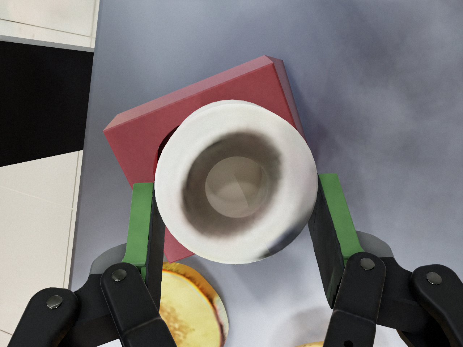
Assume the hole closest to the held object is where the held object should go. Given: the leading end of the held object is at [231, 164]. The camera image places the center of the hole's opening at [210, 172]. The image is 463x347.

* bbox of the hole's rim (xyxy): [153, 116, 266, 223]
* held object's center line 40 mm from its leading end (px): [235, 183]
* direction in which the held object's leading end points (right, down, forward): [-0.04, -0.19, 0.98]
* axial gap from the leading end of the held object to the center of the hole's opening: 38.4 mm
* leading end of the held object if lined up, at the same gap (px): [210, 199]
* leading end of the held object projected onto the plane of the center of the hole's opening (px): [228, 141]
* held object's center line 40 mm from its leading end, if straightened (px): [236, 198]
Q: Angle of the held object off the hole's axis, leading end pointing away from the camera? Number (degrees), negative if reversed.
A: 8.2
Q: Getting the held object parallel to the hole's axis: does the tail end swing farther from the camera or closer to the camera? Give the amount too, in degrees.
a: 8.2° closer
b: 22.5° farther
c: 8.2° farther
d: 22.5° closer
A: c
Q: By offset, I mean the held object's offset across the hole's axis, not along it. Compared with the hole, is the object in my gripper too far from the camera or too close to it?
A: It's too close to the camera.
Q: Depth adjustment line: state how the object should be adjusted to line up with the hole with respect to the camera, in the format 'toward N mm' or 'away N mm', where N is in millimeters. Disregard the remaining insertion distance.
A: away 16.3 mm
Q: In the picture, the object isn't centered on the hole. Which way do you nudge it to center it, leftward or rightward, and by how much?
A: Leftward, 10.6 mm
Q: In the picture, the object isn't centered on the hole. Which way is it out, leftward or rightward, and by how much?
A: Rightward, 10.6 mm
